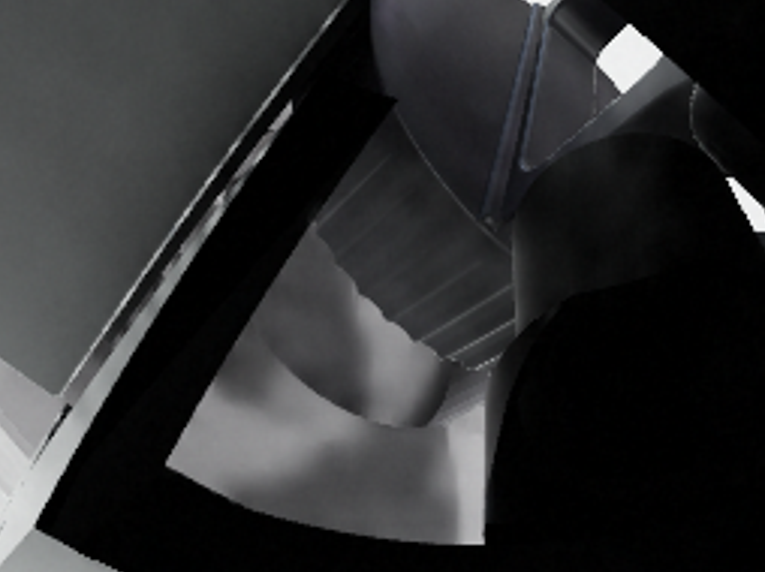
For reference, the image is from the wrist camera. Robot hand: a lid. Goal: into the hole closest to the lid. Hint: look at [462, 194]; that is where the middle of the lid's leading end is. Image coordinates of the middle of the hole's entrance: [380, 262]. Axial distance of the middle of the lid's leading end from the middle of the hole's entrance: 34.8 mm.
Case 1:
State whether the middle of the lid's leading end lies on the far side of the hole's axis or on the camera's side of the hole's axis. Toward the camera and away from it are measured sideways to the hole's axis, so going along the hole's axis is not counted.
Camera's side
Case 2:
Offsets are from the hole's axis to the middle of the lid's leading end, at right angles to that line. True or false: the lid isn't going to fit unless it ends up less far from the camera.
False
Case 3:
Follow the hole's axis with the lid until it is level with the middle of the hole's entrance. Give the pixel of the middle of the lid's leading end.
[351, 283]
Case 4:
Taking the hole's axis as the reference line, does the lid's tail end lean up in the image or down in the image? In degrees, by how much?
1° up
